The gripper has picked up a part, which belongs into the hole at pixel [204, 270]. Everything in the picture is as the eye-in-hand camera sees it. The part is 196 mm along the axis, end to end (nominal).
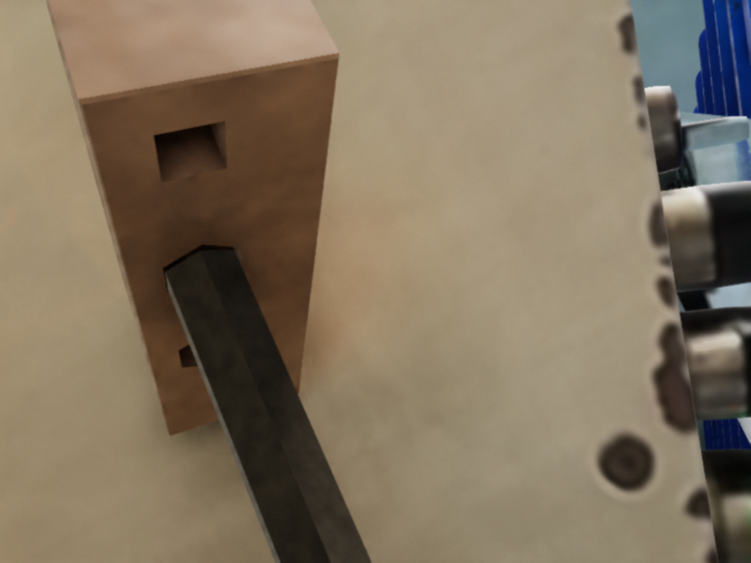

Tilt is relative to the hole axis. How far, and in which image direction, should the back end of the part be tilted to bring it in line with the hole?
3° to the left

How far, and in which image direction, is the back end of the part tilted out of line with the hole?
3° to the right

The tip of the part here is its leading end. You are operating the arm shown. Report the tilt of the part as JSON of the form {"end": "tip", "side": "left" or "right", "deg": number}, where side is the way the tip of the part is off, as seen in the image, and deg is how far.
{"end": "tip", "side": "left", "deg": 3}

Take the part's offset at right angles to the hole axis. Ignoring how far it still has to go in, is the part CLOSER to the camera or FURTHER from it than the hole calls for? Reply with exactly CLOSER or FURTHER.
CLOSER

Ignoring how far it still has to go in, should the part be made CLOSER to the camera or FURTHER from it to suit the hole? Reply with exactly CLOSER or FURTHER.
FURTHER

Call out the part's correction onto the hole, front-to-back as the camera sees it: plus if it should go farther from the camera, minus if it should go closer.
+9 mm

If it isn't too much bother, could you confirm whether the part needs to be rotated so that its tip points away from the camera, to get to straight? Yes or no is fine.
Yes

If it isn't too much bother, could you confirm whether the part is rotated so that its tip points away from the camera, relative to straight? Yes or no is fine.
No
